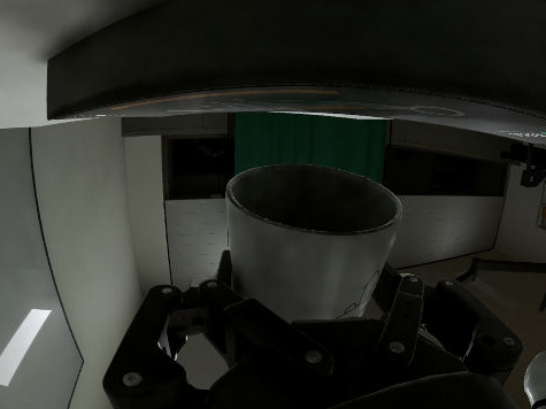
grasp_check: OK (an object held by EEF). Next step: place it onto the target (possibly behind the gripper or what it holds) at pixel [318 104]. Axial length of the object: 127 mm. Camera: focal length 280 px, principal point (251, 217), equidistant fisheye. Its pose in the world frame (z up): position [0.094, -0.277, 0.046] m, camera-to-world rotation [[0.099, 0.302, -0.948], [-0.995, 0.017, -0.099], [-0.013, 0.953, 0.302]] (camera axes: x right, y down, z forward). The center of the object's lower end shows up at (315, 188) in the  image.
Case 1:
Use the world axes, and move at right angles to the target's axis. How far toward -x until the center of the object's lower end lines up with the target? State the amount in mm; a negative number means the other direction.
-14.0
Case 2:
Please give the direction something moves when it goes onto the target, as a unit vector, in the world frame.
[0.00, 0.00, -1.00]
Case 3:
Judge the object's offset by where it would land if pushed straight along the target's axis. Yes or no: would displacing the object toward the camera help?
Yes
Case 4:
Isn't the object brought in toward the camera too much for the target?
No
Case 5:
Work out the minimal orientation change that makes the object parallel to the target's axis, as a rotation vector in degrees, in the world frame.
[0, 10, 0]
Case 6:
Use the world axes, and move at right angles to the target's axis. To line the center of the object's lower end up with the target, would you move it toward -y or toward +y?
+y
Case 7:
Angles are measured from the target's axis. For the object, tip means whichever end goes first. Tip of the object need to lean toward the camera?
No
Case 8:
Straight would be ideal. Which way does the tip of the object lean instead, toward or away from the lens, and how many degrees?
Toward the lens, 9°
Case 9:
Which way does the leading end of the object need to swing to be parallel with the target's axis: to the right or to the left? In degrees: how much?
Left, 3°
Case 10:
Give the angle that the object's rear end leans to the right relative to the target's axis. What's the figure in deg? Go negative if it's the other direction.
-3
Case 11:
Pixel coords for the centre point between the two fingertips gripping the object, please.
(299, 258)
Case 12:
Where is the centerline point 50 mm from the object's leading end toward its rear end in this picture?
(303, 272)
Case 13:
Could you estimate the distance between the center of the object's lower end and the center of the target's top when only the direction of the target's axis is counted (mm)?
37.9 mm
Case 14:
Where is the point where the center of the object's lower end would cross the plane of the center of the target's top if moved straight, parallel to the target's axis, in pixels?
(319, 107)
